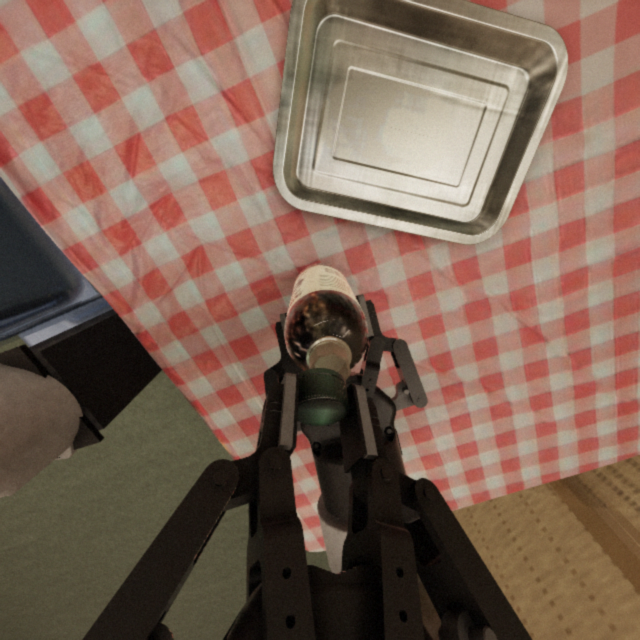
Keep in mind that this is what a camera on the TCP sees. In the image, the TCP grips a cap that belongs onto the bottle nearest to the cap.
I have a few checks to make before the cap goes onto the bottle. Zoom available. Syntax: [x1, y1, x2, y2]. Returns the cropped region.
[260, 320, 390, 450]
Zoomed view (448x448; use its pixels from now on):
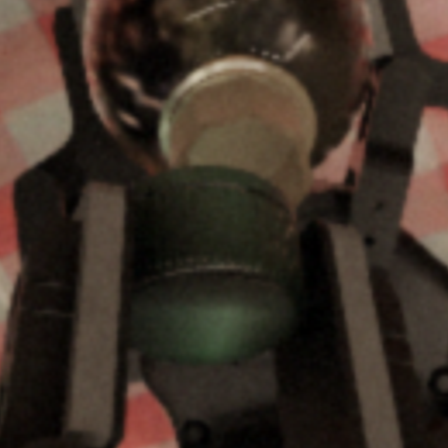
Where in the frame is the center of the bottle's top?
(242, 175)
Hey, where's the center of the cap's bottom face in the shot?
(202, 221)
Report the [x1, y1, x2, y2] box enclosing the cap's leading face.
[110, 163, 294, 272]
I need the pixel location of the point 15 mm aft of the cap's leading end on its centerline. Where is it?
(205, 307)
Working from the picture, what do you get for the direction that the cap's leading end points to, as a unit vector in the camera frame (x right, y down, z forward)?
[-0.03, -0.66, 0.75]
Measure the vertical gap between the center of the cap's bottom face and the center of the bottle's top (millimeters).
8.3 mm
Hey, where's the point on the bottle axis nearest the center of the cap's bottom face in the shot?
(246, 203)
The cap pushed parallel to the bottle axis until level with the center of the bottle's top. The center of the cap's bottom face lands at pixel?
(201, 192)
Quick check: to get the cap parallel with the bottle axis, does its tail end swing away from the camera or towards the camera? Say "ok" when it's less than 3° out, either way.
Towards
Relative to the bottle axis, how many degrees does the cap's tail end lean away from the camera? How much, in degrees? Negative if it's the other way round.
20.3
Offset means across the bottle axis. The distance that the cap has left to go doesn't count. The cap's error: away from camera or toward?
Away from the camera.
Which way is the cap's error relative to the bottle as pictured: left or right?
Left
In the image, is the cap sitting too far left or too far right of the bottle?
Left
